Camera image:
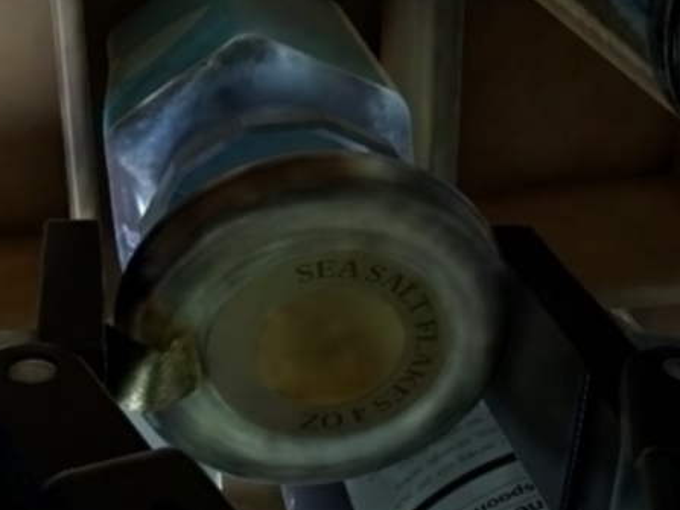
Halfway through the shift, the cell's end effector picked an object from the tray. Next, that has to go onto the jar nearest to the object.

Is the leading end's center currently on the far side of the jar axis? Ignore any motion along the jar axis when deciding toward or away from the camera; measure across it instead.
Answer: No
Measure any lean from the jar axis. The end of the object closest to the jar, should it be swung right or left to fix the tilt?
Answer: It should be swung left.
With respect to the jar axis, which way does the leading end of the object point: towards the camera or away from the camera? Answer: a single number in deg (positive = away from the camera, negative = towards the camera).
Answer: -8
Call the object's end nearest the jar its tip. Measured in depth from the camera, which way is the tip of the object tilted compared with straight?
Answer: Toward the camera
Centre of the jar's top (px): [287, 257]
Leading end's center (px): [309, 313]
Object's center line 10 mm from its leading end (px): [323, 367]
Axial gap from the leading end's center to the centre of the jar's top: 24 mm
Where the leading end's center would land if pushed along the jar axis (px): [277, 227]
